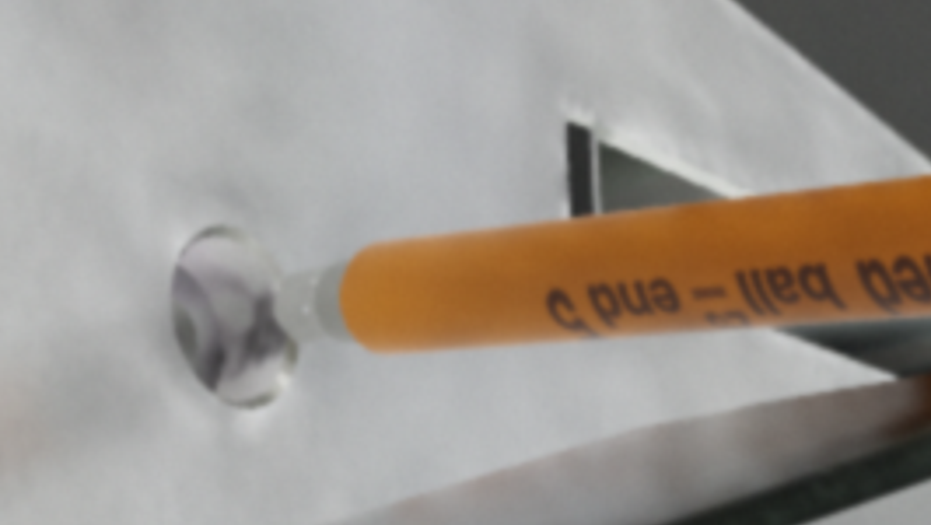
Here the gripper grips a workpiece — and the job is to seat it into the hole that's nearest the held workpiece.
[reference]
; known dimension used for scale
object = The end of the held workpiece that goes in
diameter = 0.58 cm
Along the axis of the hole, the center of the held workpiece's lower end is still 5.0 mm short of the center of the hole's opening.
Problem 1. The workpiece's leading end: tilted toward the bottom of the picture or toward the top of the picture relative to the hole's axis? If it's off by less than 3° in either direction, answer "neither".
Up

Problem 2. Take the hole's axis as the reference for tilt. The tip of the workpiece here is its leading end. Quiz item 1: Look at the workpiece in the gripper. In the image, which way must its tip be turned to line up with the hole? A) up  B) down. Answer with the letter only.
B

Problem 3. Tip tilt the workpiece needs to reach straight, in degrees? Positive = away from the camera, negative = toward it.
-20.9°

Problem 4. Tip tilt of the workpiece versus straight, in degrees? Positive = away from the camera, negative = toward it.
+20.9°
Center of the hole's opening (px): (236, 316)
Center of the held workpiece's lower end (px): (297, 306)
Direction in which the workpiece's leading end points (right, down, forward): [-0.68, 0.13, 0.72]
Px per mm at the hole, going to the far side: 9.3
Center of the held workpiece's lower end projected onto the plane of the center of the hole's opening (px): (242, 322)
